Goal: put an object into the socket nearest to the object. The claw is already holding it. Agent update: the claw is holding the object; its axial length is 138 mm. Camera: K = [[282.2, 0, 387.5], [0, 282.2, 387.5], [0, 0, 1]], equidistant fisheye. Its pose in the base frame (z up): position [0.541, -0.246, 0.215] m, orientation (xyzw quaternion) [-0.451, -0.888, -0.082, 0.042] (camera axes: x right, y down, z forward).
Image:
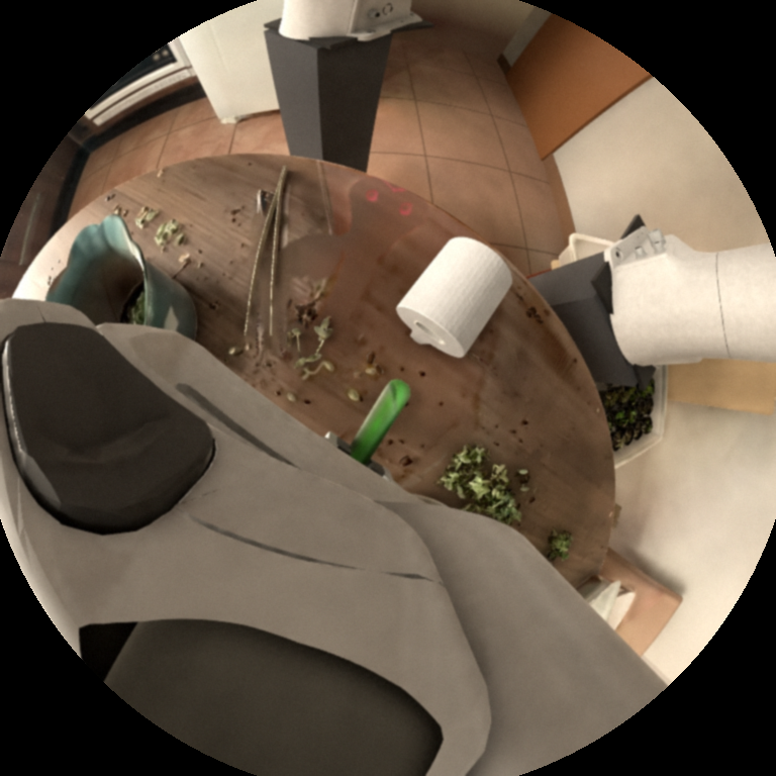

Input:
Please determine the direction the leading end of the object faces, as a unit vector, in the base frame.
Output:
[-0.99, -0.02, -0.16]

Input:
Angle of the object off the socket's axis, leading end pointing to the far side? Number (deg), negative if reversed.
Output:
9
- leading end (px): [403, 382]
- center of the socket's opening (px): [429, 332]
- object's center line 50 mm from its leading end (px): [357, 453]
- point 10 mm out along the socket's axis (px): [420, 345]
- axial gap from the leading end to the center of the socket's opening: 33.9 mm
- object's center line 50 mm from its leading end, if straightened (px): [354, 449]
